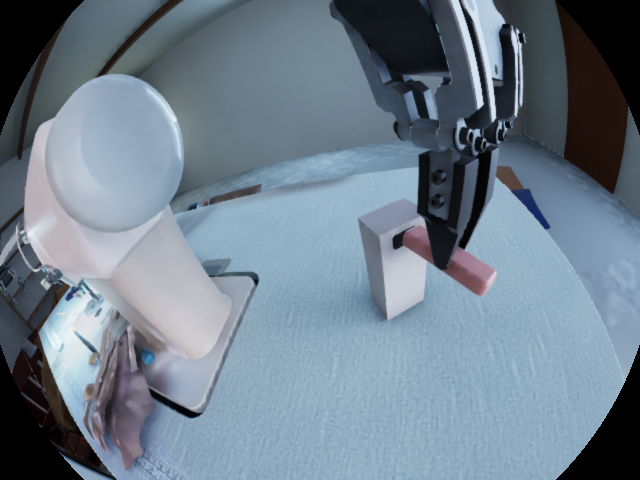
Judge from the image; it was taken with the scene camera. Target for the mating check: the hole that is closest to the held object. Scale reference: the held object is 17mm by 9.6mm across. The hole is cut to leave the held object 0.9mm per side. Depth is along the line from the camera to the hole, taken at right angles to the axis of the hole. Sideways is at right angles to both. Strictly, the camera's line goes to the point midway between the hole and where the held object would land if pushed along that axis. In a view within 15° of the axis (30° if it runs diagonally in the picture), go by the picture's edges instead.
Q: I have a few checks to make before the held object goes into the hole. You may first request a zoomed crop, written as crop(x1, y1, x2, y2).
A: crop(370, 170, 510, 310)
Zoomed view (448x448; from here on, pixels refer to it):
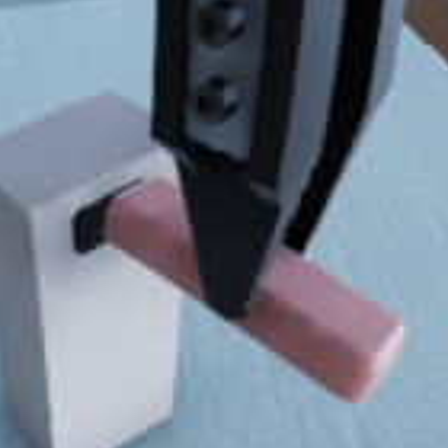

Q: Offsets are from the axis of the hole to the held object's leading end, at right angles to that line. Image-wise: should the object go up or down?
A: Down

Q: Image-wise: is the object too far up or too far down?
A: Too far up

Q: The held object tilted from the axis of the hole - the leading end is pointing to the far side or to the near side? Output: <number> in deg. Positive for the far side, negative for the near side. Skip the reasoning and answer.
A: -10

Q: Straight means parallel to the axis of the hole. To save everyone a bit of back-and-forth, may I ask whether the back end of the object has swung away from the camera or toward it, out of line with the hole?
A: Away

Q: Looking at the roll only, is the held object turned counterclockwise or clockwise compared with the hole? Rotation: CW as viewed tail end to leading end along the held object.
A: Clockwise

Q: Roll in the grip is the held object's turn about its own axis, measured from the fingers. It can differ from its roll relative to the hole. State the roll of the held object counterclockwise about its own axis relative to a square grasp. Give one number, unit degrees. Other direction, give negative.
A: -7
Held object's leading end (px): (127, 203)
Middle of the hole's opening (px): (111, 216)
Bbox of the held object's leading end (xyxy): [98, 170, 155, 237]
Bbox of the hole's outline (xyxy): [70, 174, 148, 259]
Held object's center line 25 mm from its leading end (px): (233, 267)
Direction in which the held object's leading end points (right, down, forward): [-0.52, -0.46, 0.72]
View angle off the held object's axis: 61°
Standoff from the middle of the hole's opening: 1.4 mm
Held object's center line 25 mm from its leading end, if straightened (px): (216, 273)
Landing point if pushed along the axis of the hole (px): (123, 199)
